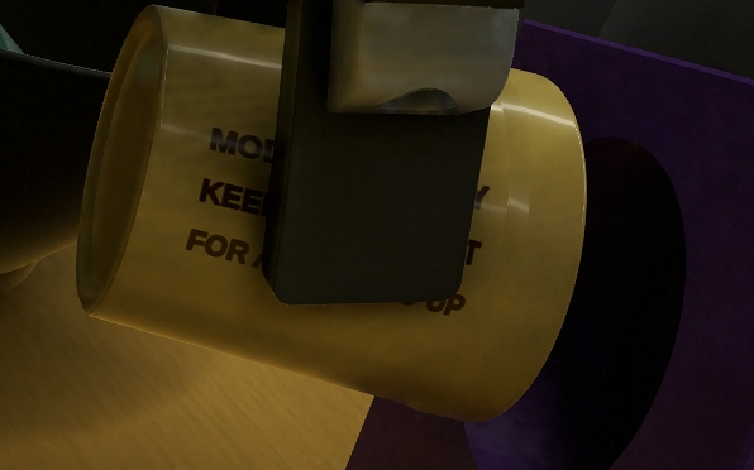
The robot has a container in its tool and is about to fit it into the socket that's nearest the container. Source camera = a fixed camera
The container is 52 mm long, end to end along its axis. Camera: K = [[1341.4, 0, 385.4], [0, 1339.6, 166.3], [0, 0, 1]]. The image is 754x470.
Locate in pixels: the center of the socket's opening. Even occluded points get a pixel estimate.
[562, 316]
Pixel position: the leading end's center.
[495, 245]
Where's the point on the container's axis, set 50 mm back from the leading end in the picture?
[129, 172]
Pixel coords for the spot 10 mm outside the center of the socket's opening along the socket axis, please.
[500, 296]
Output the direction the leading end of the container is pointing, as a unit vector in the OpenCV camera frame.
[0.91, 0.20, 0.37]
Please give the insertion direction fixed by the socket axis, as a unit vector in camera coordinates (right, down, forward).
[0.86, 0.30, 0.42]
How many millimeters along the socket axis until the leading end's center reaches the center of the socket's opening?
10 mm
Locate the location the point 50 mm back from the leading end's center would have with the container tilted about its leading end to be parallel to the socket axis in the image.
[146, 128]
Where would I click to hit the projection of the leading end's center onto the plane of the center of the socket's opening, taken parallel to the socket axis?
[555, 265]
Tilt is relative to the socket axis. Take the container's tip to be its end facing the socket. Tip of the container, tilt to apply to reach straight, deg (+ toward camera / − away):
-3°
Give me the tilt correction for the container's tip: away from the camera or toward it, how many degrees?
Away from the camera, 3°
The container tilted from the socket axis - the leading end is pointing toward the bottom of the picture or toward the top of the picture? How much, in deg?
up, 6°
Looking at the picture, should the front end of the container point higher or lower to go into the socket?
lower
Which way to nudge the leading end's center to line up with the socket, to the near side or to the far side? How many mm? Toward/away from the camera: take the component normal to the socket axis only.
near side, 5 mm
